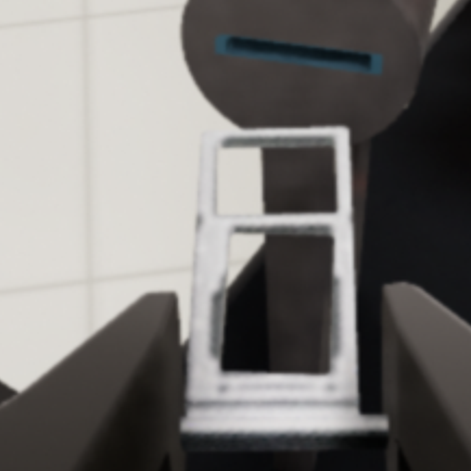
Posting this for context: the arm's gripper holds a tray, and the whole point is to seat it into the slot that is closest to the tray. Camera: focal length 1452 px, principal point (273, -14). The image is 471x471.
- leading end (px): (275, 130)
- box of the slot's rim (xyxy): [226, 36, 371, 72]
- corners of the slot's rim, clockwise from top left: (226, 36), (371, 54), (370, 72), (226, 53)
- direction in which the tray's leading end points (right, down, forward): [0.00, -0.75, 0.66]
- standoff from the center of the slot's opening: 14.0 mm
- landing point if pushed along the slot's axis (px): (303, 51)
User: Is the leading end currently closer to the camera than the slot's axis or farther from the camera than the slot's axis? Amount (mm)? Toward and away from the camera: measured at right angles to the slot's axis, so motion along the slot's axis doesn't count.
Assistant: closer, 0.5 mm
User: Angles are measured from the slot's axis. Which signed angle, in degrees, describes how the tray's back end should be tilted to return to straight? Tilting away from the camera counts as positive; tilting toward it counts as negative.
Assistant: -13°
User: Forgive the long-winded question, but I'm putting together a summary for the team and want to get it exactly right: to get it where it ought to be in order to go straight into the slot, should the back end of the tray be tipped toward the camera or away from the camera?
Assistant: Toward
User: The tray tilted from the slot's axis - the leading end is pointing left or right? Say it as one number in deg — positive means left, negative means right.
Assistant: 16
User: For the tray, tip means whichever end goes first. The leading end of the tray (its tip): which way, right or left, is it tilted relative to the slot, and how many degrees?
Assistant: Left, 16°
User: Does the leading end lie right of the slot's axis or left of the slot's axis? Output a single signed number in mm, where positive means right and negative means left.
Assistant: 0.5
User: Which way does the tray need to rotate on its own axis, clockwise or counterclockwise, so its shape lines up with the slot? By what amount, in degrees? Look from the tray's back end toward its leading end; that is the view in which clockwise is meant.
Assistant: 0°
